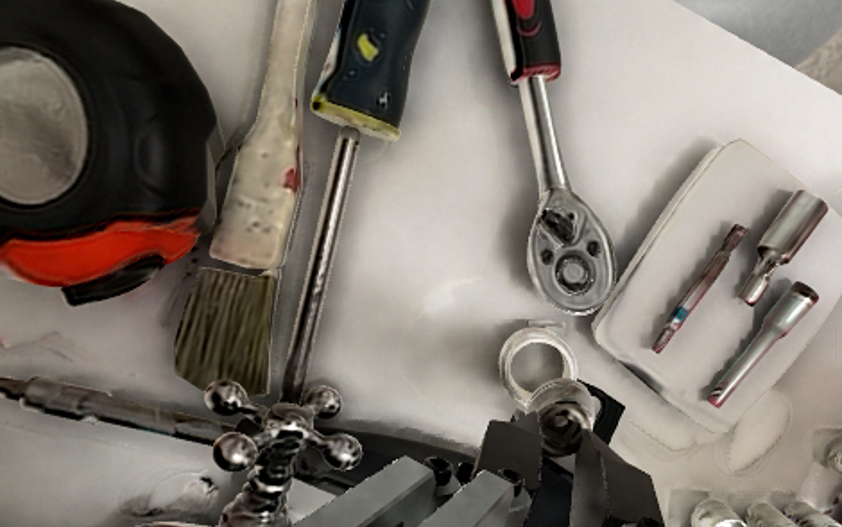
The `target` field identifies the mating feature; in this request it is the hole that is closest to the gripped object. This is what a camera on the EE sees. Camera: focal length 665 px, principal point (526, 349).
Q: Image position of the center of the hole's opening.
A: (539, 372)
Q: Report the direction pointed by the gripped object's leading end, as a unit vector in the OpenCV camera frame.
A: [0.00, -0.13, 0.99]
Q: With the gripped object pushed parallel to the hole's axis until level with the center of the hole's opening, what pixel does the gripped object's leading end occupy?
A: (549, 394)
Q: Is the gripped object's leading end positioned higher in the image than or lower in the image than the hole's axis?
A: lower
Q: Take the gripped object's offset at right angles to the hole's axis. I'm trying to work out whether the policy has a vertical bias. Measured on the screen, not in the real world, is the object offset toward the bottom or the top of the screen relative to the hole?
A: Bottom
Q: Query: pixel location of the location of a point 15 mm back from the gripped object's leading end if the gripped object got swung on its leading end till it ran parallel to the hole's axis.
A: (565, 417)
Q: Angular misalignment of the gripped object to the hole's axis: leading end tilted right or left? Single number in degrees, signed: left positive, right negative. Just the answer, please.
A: -5
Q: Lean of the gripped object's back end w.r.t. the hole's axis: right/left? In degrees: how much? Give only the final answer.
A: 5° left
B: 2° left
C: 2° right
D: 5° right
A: A
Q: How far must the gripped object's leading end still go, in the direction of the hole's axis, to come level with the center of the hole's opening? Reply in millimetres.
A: Unclear when looking along the axis: probably 12 to 36 mm. A look from the side would help.
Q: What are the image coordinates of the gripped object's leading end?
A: (558, 407)
